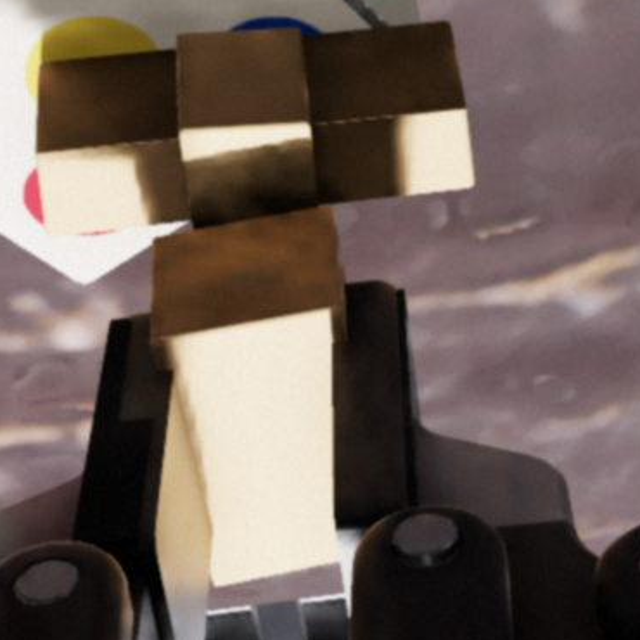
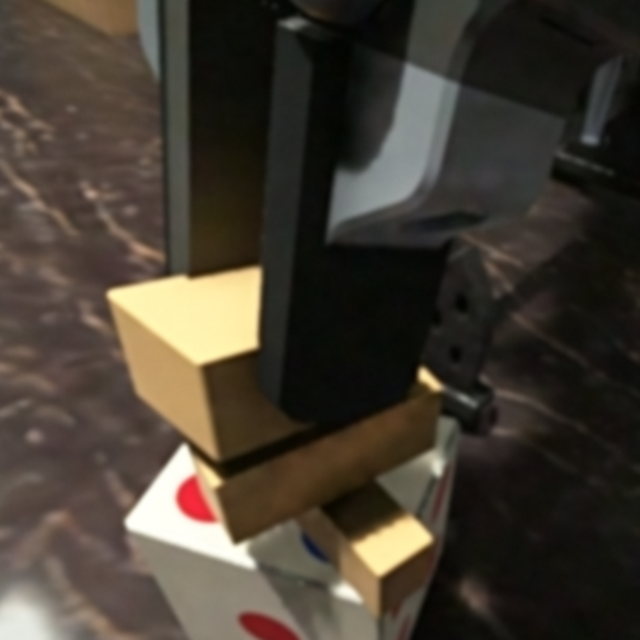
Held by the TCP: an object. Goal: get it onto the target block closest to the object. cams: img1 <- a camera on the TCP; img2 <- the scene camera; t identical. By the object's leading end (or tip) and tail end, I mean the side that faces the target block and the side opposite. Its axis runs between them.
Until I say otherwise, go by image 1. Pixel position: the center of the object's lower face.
[268, 350]
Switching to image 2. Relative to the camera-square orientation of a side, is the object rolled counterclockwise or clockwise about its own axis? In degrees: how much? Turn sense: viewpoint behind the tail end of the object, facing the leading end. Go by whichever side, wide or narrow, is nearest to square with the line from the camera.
30.9 degrees counterclockwise
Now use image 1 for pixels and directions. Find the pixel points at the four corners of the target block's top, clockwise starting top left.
[174, 133], [312, 119], [339, 400], [220, 412]
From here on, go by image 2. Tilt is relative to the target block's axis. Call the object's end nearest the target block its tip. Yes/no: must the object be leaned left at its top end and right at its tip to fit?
yes
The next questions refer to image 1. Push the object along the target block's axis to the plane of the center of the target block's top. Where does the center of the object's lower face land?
[265, 308]
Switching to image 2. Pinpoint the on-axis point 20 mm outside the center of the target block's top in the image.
[309, 290]
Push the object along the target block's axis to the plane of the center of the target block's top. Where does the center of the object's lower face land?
[293, 418]
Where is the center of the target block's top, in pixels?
[321, 407]
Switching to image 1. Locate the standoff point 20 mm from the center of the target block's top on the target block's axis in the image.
[273, 430]
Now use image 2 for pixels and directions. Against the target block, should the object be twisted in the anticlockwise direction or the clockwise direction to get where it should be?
clockwise
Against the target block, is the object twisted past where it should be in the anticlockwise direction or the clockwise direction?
anticlockwise
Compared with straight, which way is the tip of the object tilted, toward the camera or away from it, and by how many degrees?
Toward the camera, 2.9°
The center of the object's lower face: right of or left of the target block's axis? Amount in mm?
4.4 mm left
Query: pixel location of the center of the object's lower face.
[289, 388]
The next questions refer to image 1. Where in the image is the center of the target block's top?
[263, 277]
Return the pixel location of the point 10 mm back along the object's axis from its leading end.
[272, 422]
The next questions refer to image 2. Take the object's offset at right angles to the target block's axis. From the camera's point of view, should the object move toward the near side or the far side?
Toward the far side.
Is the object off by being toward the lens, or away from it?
Toward the lens, 2.0 mm.
